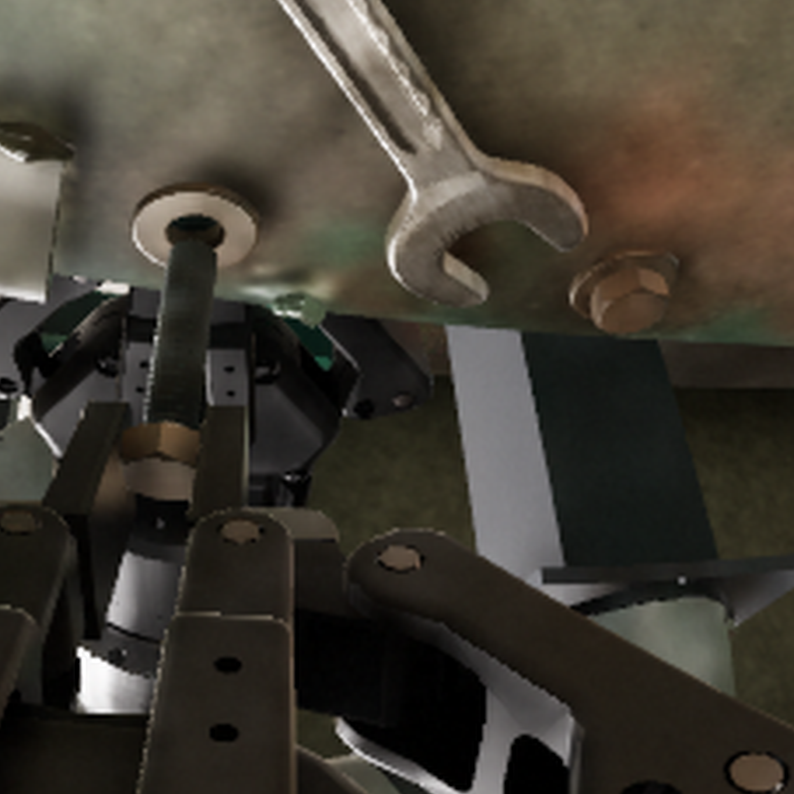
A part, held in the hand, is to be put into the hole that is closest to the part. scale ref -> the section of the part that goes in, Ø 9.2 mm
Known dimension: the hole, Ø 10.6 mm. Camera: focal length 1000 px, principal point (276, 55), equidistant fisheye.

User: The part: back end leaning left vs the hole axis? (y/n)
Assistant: yes
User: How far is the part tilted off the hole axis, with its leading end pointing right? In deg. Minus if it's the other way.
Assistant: 3
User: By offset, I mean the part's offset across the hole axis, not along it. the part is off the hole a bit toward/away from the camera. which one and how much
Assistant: away, 1.5 mm
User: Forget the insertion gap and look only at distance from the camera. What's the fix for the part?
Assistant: Move it toward the camera.
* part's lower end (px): (193, 253)
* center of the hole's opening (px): (195, 234)
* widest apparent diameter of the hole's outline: 61 px
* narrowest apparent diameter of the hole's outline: 39 px
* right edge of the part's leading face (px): (218, 256)
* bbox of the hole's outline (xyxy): [165, 213, 225, 253]
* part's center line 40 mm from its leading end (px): (168, 445)
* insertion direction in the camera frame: [-0.01, -0.63, 0.78]
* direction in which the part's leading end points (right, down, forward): [0.05, -0.62, 0.78]
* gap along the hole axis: 3.3 mm
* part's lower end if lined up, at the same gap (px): (194, 247)
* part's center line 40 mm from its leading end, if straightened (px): (183, 446)
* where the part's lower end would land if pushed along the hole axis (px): (194, 239)
